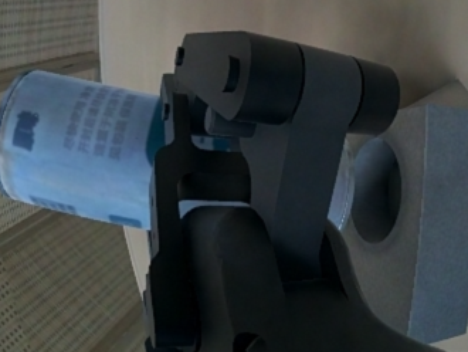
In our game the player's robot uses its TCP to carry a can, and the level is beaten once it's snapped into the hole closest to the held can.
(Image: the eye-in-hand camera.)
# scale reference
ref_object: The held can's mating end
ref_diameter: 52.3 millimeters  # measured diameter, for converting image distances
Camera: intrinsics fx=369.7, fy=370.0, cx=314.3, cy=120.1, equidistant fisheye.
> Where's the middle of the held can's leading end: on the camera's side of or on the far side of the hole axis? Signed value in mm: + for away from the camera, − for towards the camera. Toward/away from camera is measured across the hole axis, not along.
-14
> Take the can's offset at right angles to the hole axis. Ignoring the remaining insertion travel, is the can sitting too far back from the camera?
No.
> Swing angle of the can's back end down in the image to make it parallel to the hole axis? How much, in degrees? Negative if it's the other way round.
5
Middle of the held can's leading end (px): x=327, y=191
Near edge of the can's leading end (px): x=354, y=192
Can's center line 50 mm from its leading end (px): x=212, y=173
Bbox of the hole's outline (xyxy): [349, 138, 401, 243]
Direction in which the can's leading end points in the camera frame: [0.93, 0.19, 0.33]
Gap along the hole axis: 30 mm
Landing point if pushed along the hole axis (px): x=386, y=192
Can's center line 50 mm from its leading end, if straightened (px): x=211, y=184
